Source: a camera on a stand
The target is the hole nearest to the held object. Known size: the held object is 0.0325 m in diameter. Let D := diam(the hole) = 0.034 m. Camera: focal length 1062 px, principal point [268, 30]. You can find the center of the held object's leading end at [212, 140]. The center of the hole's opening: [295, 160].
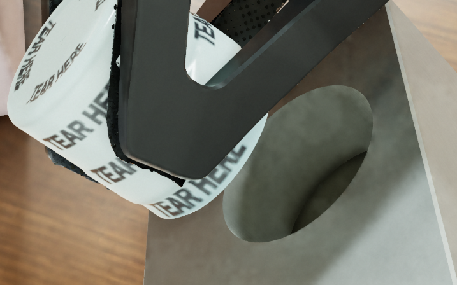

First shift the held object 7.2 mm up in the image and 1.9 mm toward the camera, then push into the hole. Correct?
Not yet. Swing the held object's back end 7° up in the image and 3° toward the camera, pivoting on its leading end. Then make that move, and push it straight in.
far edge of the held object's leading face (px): [185, 113]
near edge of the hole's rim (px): [338, 197]
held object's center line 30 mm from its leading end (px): [74, 47]
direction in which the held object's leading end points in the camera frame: [0.72, 0.55, 0.42]
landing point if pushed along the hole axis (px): [264, 186]
